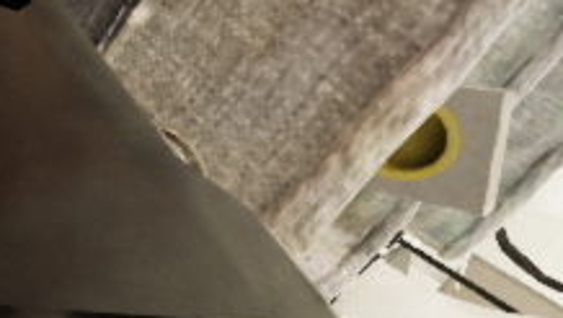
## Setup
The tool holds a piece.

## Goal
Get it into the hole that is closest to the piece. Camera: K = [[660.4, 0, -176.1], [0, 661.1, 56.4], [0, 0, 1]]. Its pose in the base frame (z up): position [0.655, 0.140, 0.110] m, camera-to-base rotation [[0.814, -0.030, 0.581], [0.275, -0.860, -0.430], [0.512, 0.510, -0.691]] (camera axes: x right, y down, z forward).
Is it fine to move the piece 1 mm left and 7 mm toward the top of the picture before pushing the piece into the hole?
No. That move goes the wrong way. Swing the piece's back end 11 degrees toward the bottom of the picture, pivoting on its leading end. Move the piece 1 mm left and 7 mm toward the bottom of the picture. Then push it straight in.
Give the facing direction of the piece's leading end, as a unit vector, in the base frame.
[0.98, -0.15, 0.11]
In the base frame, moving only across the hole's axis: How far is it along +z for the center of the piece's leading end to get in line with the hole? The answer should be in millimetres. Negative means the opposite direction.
2
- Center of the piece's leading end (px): [152, 184]
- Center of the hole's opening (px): [397, 134]
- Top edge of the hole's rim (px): [399, 97]
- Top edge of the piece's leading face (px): [159, 127]
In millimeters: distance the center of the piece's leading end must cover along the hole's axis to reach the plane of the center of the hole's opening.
Hard to tell at this size: about 165 to 200 mm. A closer look would help.
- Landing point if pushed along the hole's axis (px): [402, 116]
